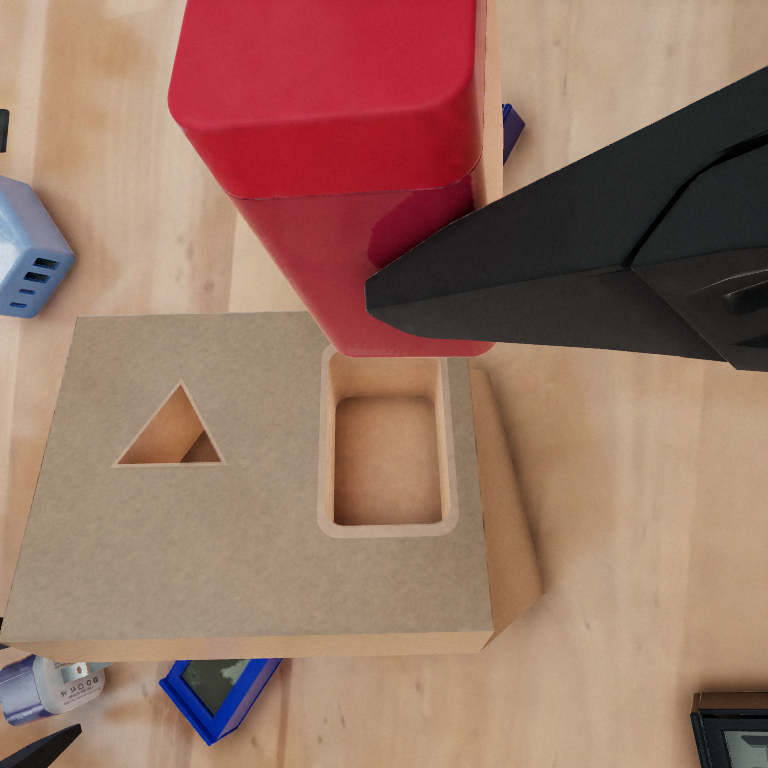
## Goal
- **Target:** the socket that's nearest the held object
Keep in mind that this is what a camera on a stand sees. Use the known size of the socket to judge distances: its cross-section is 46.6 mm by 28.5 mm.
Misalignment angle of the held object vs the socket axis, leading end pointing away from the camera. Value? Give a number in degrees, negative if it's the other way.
10
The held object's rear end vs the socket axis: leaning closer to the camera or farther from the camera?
closer
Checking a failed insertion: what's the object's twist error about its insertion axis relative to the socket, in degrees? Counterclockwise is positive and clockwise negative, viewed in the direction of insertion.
-6°
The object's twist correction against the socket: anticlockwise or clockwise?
The twist correction is anticlockwise.
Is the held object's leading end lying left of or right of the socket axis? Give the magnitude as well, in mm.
right, 6.1 mm
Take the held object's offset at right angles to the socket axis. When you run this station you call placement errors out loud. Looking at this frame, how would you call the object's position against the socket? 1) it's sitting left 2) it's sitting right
2
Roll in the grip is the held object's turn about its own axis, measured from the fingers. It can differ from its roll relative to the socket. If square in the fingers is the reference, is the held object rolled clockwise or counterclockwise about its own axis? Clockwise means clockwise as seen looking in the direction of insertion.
clockwise
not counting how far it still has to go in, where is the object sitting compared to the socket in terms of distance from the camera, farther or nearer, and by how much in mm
farther, 7.0 mm
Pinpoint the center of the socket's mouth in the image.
(385, 430)
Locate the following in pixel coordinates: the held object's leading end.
(420, 233)
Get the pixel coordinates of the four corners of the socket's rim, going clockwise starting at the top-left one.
(328, 350), (439, 347), (452, 523), (324, 526)
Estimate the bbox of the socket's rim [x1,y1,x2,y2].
[324, 347, 452, 526]
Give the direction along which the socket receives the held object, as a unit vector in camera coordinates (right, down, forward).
[0.01, 0.49, 0.87]
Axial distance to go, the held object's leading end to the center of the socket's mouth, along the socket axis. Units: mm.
61.4 mm
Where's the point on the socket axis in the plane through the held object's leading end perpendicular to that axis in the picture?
(382, 266)
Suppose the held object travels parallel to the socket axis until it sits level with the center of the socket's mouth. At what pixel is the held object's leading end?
(411, 405)
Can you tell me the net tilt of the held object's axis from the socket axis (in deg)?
15°
